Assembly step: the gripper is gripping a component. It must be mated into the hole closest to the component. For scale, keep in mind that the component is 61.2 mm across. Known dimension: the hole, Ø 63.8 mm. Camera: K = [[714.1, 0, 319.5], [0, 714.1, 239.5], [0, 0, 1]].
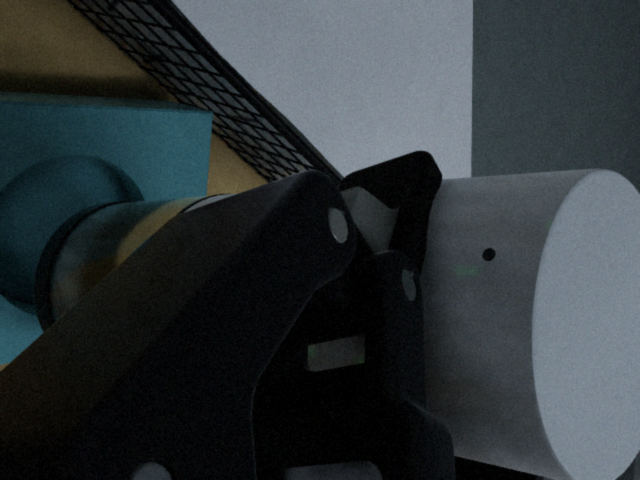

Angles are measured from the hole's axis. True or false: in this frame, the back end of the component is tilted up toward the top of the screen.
True
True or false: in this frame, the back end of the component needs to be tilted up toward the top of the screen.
False
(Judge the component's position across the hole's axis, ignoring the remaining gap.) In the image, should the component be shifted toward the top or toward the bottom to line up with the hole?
Toward the top
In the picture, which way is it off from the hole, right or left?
right
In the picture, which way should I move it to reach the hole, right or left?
left
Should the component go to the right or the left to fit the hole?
It should go to the left.
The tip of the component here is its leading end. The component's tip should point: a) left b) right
b
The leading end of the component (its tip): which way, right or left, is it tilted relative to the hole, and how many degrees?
Left, 6°
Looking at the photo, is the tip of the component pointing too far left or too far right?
It's pointing too far left.
